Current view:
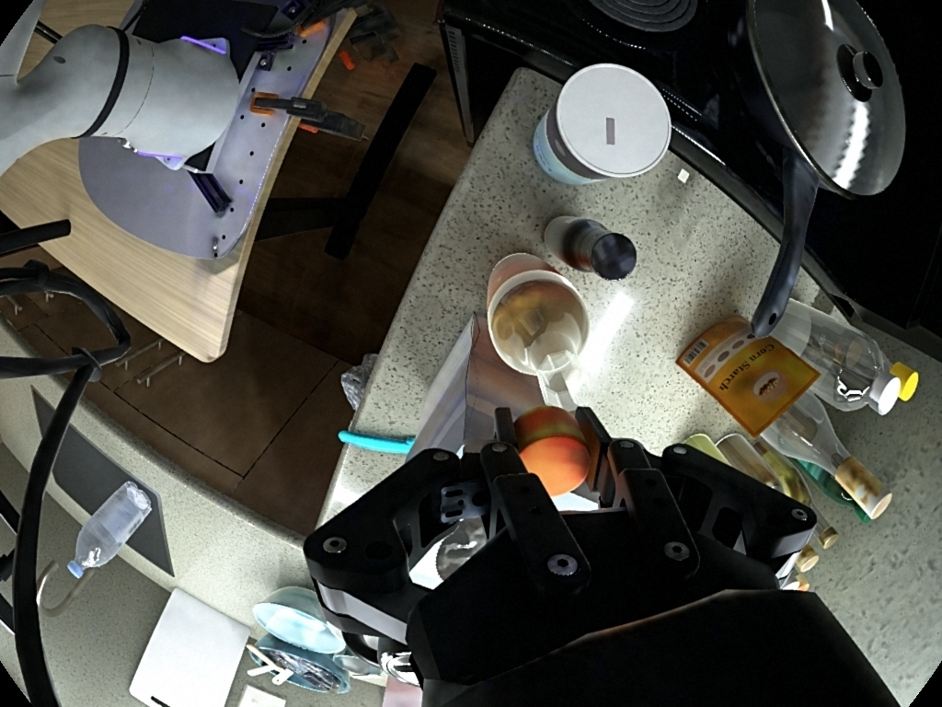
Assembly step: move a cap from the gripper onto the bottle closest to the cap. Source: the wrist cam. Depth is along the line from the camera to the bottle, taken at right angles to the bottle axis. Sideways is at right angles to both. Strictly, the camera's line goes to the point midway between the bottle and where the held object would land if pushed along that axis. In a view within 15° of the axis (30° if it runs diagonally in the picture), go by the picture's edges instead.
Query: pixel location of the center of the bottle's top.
(568, 389)

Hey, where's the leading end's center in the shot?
(543, 435)

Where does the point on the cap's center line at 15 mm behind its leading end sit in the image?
(549, 456)

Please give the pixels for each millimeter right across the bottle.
2.1

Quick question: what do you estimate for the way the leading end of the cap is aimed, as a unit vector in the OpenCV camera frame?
[0.02, -0.38, 0.92]

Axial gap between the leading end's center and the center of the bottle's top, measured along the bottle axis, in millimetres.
23.0 mm

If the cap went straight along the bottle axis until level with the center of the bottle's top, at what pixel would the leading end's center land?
(537, 408)

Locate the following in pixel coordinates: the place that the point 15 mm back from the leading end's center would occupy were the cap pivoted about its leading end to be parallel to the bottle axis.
(548, 456)

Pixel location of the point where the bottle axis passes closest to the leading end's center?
(578, 414)

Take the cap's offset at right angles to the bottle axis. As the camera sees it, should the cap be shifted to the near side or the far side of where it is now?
the near side
